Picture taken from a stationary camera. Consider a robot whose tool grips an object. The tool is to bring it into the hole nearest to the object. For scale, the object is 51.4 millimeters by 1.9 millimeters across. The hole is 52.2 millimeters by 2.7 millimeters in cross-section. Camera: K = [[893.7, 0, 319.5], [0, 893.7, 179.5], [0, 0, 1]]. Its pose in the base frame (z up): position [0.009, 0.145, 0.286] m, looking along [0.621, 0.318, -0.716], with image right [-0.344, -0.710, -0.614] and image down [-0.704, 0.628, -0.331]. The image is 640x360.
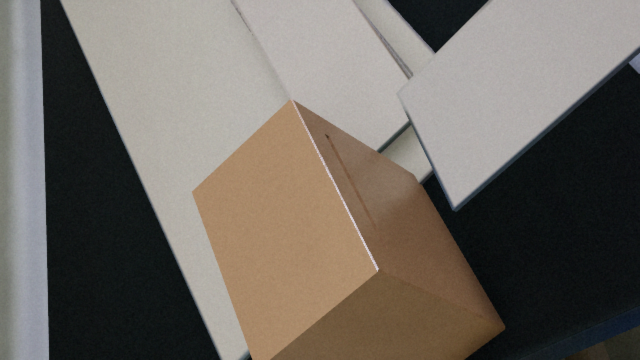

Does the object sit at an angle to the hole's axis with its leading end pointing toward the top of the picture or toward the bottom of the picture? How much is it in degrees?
2° down
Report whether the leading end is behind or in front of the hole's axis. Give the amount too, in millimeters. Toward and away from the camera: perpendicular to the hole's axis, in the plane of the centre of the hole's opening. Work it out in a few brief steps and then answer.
Leading end at (423, 150), hole at (355, 188)
Gap along the axis ≈ 24.7 mm
Pushed straight in, it lands at (368, 197)
Its miss has a component of 4.4 px away from the viewer
Scale that way ≈ 0.89 px/mm
Offset = 4.4 / 0.89 = 4.9 mm
Final answer: 4.9 mm behind
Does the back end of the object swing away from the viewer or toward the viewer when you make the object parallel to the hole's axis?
Away
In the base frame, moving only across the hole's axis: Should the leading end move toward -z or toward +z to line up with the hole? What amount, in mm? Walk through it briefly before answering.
Move toward the bottom of the picture ≈ -5.1 mm, along [-0.78, 0.00, -0.62]
Move away from the viewer ≈ -5.0 mm, along [0.62, 0.00, -0.78]
z: -5.1 × -0.62 + -5.0 × -0.78 = 7.1 mm
Final answer: 7.1 mm +z
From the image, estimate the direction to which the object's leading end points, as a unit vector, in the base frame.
[0.07, 0.98, -0.16]
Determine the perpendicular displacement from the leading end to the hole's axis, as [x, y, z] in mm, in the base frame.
[0.9, 0.0, 7.1]
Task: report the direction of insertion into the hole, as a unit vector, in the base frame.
[0.00, 1.00, 0.00]
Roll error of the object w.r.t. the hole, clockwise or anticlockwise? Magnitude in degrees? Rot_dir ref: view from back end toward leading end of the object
0°
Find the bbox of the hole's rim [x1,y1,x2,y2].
[324, 133, 388, 249]
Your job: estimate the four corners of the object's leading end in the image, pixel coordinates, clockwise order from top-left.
(394, 94), (398, 96), (456, 211), (452, 210)
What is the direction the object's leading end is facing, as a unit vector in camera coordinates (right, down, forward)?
[-0.63, 0.62, 0.47]
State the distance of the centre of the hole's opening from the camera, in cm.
29.4 cm
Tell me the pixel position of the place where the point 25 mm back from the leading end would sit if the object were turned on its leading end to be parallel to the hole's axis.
(482, 99)
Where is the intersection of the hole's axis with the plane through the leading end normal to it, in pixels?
(410, 140)
